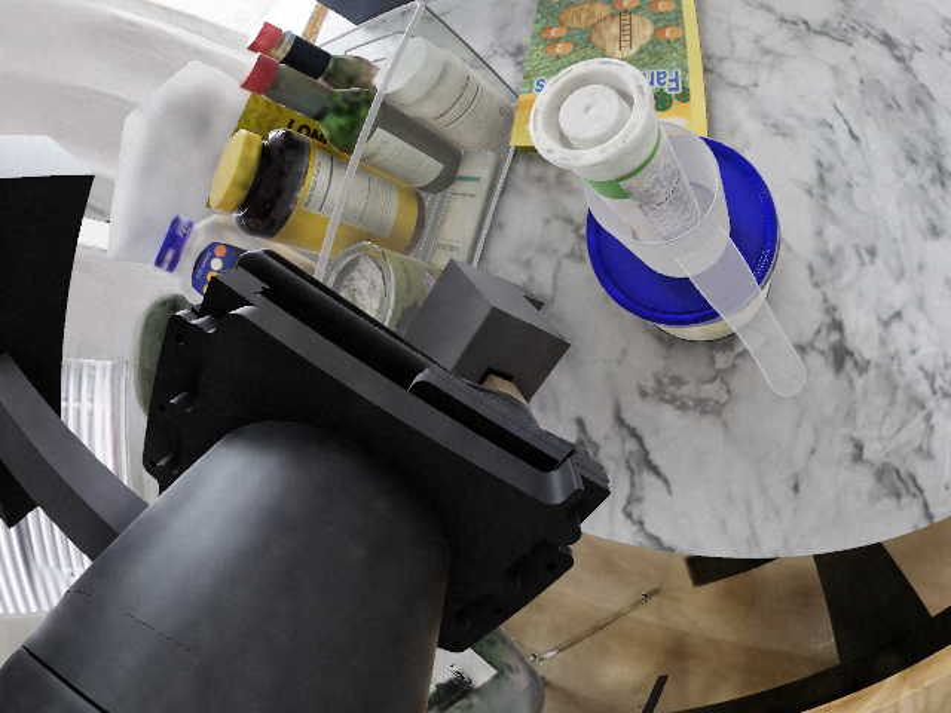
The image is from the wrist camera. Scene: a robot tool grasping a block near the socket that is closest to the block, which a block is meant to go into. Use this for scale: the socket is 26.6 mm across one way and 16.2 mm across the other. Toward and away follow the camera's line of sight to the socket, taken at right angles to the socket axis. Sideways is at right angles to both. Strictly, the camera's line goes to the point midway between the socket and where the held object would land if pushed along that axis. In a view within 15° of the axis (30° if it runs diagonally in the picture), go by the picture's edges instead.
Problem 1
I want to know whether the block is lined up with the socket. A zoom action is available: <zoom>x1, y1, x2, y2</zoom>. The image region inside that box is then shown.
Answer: <zoom>410, 330, 560, 480</zoom>
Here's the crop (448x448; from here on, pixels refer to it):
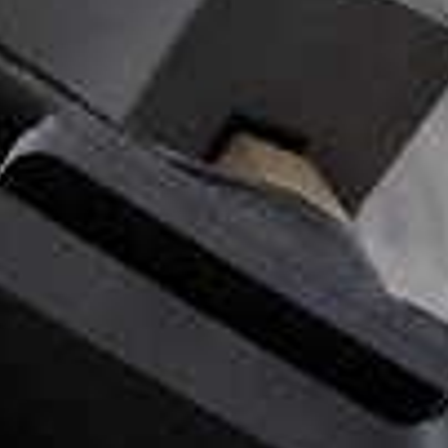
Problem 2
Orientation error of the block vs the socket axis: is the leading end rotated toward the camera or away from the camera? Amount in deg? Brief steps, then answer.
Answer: If it were straight, the block would be seen about 46° from end-on
It's seen about 43° from end-on
Its rear end leans 46 - 43 = 3° toward the camera, so its leading end points away from the camera
=> 3° away
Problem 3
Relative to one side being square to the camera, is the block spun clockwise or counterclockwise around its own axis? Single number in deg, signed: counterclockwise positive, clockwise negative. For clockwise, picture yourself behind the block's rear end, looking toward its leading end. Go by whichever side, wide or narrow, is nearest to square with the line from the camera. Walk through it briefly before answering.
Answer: Across its leading end, its midline runs from [188, 263] to [274, 144]
Square to the camera, that would run from [161, 244] to [298, 166]
So it's rolled about 32° counterclockwise
=> +32
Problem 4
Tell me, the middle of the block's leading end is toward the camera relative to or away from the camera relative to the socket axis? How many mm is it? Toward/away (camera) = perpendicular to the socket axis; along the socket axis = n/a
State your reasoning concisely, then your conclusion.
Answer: Leading end at [230, 205], socket at [226, 191]
Gap along the axis ≈ 1.5 mm
Pushed straight in, it lands at [226, 199]
Its miss has a component of 7.2 px away from the camera
Scale that way ≈ 4.45 px/mm
Offset = 7.2 / 4.45 = 1.6 mm
=> 1.6 mm away
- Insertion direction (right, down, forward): [-0.35, -0.54, 0.76]
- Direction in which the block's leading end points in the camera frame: [-0.32, -0.52, 0.79]
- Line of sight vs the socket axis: 45°
